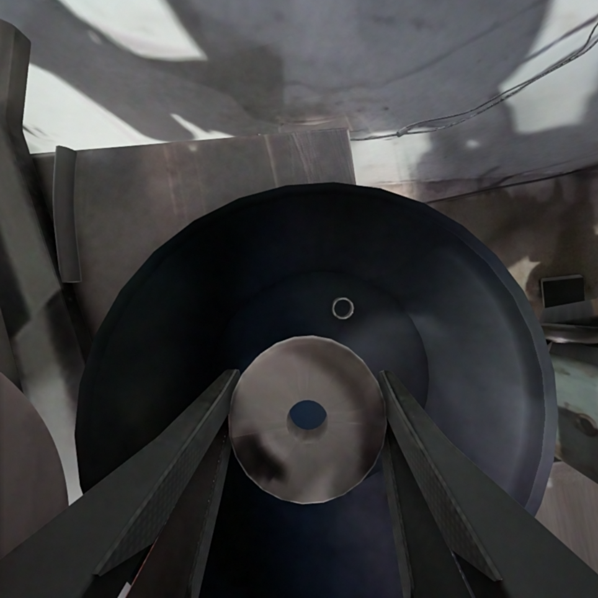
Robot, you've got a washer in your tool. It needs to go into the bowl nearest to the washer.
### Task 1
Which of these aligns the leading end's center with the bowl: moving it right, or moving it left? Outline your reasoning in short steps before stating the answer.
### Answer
Leading end at (308, 410), bowl at (333, 424)
Gap along the axis ≈ 6.6 mm
Pushed straight in, it lands at (307, 401)
Its miss has a component of 22.2 px left
Scale that way ≈ 2.53 px/mm
Offset = 22.2 / 2.53 = 8.8 mm
Final answer: Right
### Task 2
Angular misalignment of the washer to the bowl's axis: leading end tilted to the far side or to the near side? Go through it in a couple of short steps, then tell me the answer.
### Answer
If it were straight, the washer would be seen about 28° from end-on
It's seen about 23° from end-on
Its back end leans 28 - 23 = 5° to the near side, so its leading end points to the far side
Final answer: Far side
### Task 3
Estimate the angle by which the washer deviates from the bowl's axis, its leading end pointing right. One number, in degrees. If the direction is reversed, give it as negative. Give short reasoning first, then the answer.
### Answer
Leading end at (308, 410)
10 mm back along its center line: (307, 423)
If it were straight, that would be at (309, 425)
The difference has a component of 1.6 px left
At about 3.07 px/mm, that's 1.6 / 3.07 = 0.5 mm
Its back end leans asin(0.5 / 10) = 3° that way, so its leading end points right
Final answer: +3
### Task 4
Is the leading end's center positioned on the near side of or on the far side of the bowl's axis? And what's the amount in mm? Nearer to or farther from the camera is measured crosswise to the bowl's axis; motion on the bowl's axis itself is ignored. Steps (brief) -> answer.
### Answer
Leading end at (308, 410), bowl at (333, 424)
Gap along the axis ≈ 6.6 mm
Pushed straight in, it lands at (307, 401)
Its miss has a component of 27.7 px to the near side
Scale that way ≈ 2.5 px/mm
Offset = 27.7 / 2.5 = 11.1 mm
Final answer: 11.1 mm to the near side
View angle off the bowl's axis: 31°
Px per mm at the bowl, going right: 2.5
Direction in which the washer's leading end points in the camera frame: [0.00, 0.09, 1.00]
